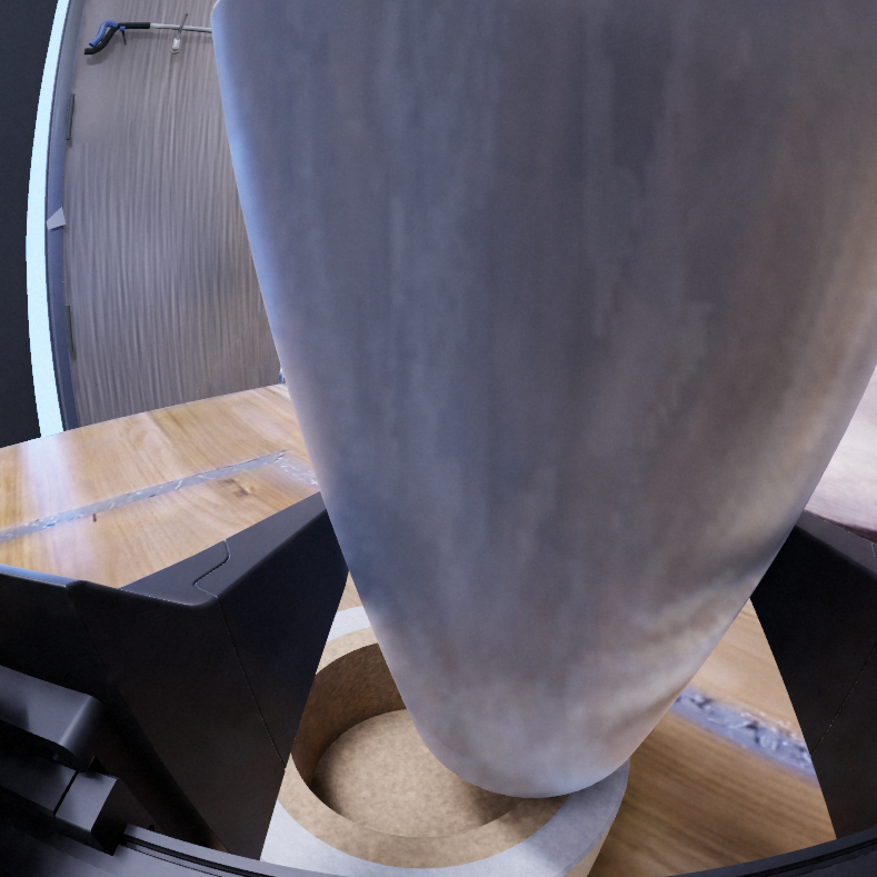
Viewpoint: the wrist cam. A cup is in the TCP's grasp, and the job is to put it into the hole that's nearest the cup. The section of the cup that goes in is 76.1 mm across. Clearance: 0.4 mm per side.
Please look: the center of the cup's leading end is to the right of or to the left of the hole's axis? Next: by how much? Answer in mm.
Right, 31.2 mm

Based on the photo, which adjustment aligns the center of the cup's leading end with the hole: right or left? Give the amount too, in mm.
Left, 31.2 mm

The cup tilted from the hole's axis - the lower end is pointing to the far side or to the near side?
Far side

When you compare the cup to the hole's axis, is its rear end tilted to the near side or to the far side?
Near side

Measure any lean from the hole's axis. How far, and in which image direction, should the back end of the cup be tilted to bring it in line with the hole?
3° to the right

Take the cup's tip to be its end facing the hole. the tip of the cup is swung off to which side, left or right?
right

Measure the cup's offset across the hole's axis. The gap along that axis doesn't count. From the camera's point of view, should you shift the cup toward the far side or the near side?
The near side

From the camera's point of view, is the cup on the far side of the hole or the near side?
The far side
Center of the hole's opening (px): (420, 722)
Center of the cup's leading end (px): (531, 682)
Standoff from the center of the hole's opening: 11.9 mm
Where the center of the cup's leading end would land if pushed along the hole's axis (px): (527, 709)
